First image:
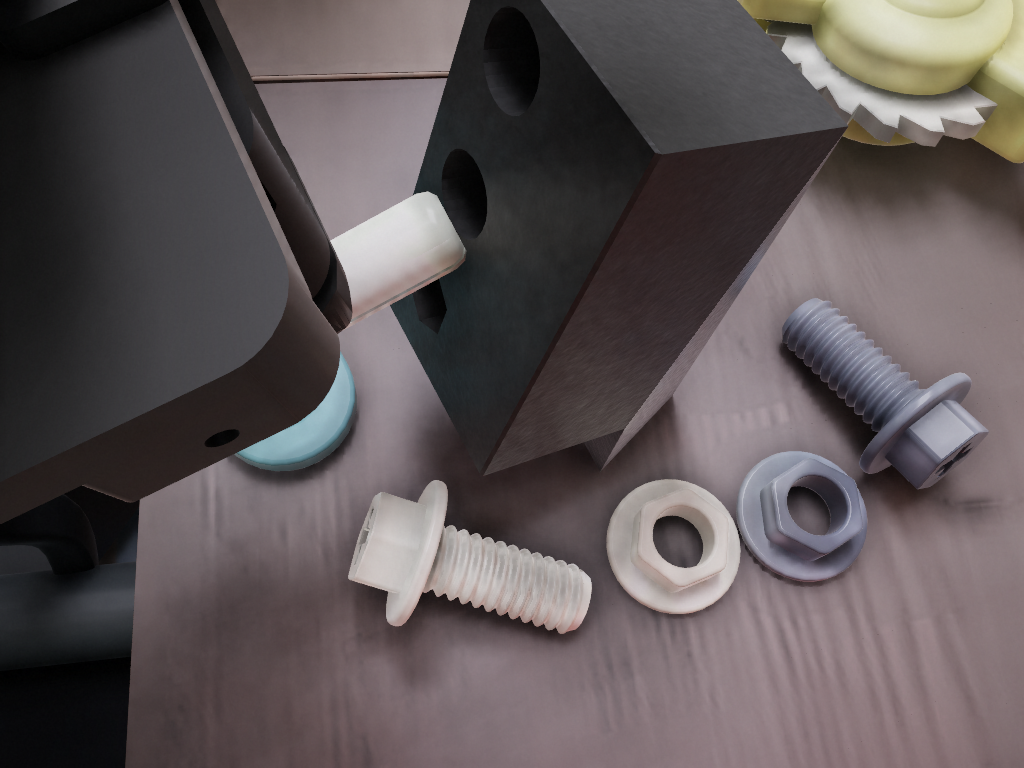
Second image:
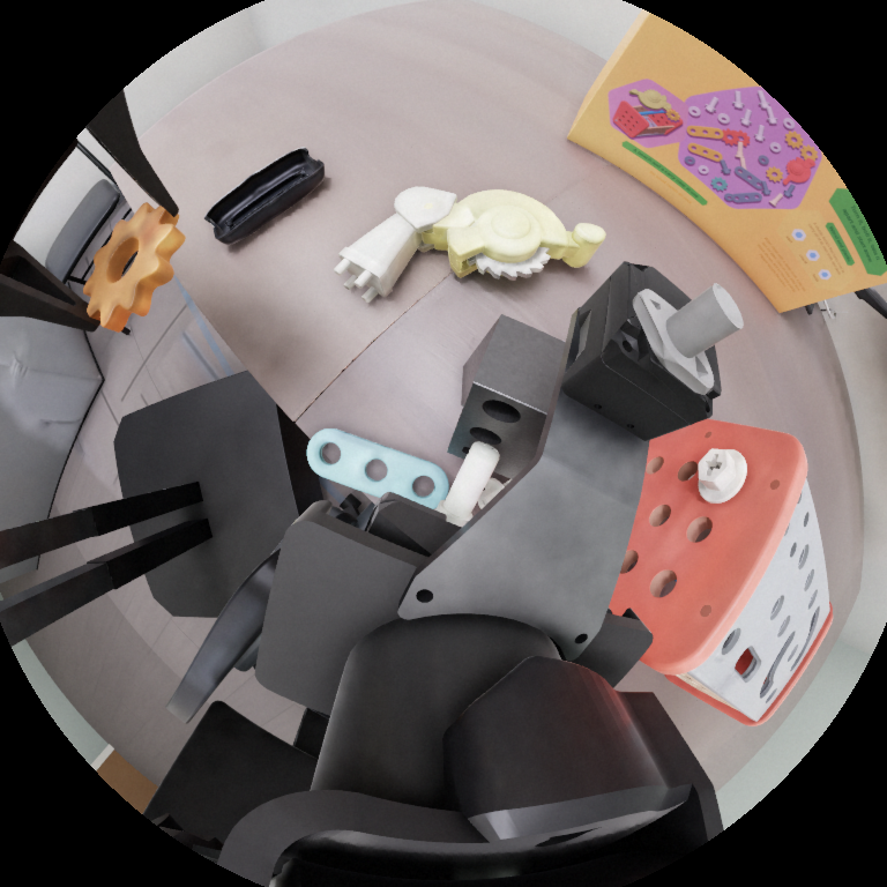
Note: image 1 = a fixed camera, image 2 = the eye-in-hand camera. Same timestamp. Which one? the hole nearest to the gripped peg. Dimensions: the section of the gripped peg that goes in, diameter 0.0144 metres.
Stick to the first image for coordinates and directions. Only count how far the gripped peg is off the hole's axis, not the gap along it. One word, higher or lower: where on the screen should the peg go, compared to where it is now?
higher
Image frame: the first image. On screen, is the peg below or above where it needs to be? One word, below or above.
below
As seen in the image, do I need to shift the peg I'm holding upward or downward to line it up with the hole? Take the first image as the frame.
upward
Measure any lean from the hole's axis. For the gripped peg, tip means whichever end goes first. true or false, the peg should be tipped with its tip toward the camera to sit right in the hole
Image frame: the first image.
false
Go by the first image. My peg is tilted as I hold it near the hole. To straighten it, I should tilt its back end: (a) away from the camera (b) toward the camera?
b
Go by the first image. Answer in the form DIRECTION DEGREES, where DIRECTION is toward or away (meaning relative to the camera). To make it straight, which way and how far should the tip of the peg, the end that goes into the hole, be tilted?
away 28.0
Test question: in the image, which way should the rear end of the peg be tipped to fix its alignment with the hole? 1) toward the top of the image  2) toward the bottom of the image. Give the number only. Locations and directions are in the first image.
1
